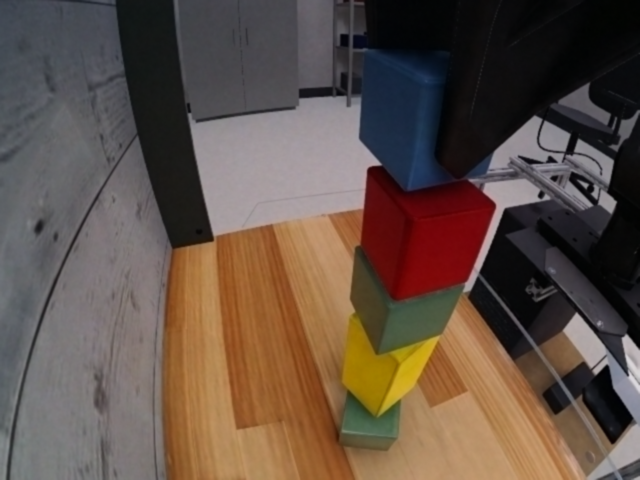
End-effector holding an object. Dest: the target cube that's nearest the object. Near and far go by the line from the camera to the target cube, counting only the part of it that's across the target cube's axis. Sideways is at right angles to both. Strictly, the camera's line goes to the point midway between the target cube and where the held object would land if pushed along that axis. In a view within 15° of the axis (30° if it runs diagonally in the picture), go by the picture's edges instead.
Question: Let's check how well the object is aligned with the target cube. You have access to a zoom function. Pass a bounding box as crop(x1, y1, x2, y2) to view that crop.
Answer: crop(350, 70, 580, 300)
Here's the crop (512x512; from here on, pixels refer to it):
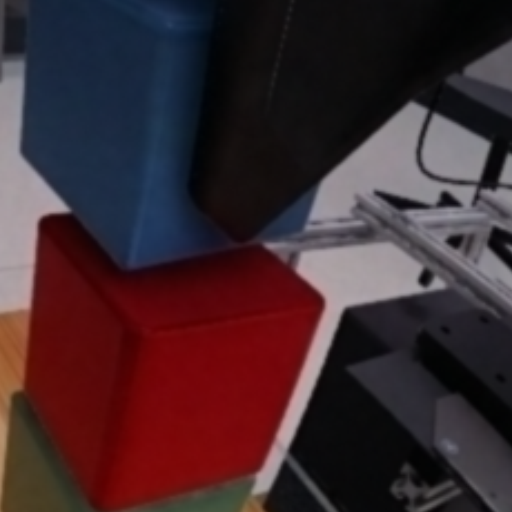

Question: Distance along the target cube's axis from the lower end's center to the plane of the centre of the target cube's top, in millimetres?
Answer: 4 mm

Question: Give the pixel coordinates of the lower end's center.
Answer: [159, 192]

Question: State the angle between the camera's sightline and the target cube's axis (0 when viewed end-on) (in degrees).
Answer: 64°

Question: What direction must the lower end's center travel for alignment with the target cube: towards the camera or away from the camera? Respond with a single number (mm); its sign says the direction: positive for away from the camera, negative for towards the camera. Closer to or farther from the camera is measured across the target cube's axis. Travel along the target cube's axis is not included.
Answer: -8

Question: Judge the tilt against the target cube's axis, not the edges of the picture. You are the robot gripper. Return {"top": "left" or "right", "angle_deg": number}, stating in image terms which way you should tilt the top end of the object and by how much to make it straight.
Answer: {"top": "left", "angle_deg": 2}

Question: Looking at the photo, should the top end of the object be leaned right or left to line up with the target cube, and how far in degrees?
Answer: Left, 2°

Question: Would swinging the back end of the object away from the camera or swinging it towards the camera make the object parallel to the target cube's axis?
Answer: Away

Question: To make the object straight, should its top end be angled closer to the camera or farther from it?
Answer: It should be angled farther from the camera.

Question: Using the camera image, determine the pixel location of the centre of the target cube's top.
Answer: [180, 253]

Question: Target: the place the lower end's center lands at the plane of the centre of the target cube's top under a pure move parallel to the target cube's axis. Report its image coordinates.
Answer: [154, 222]

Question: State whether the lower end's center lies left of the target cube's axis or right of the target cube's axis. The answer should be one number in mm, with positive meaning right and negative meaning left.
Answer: -4

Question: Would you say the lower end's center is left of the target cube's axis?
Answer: Yes

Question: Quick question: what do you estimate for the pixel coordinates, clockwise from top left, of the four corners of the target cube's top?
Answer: [30, 212], [208, 198], [337, 303], [137, 336]

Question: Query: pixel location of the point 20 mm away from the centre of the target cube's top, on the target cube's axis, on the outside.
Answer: [208, 102]

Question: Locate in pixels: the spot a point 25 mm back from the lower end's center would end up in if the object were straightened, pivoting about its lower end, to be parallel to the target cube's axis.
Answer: [185, 8]

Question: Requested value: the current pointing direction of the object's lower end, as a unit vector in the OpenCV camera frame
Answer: [0.01, 0.69, 0.73]

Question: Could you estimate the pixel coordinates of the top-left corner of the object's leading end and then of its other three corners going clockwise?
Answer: [16, 155], [184, 134], [305, 238], [122, 277]

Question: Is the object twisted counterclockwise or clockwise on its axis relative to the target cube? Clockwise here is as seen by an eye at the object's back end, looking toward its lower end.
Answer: Counterclockwise
